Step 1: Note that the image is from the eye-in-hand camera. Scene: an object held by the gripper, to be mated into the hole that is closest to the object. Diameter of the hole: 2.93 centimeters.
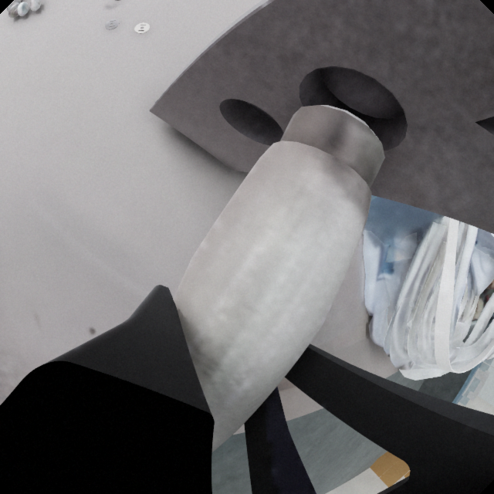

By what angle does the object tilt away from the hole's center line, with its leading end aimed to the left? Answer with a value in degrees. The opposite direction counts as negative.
1
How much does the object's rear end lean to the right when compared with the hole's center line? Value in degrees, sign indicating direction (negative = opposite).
1
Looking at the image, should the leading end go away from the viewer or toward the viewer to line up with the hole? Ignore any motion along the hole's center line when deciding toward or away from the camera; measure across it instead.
away
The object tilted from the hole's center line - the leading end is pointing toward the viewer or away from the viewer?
toward
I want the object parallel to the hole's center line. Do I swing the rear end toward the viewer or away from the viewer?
toward
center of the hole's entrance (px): (351, 113)
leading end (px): (341, 132)
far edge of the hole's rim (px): (337, 139)
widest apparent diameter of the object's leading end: 93 px
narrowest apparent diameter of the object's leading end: 45 px
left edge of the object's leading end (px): (298, 112)
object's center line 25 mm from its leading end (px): (292, 226)
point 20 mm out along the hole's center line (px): (319, 174)
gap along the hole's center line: 8 mm
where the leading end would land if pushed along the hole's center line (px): (352, 109)
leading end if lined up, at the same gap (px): (339, 136)
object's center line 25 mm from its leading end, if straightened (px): (291, 224)
